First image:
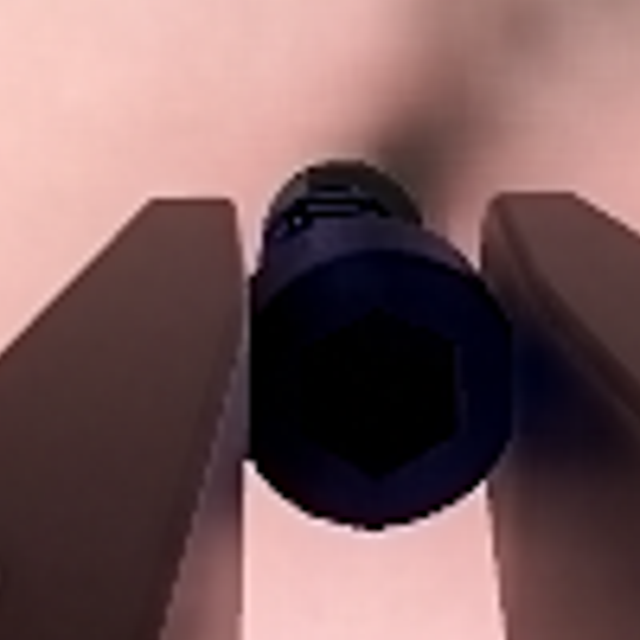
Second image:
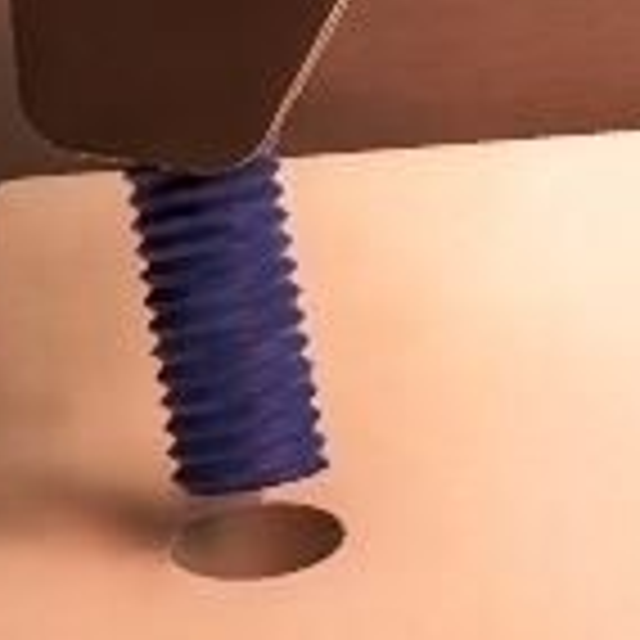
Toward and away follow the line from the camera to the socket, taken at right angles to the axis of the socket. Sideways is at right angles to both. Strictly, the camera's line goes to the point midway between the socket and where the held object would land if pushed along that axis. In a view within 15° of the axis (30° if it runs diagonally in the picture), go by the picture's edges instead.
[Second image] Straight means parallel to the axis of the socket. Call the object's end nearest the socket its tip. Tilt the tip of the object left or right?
Left

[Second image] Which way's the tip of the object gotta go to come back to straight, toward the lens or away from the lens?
Away

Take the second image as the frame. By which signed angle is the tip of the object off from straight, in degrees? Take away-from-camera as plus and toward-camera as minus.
-13°
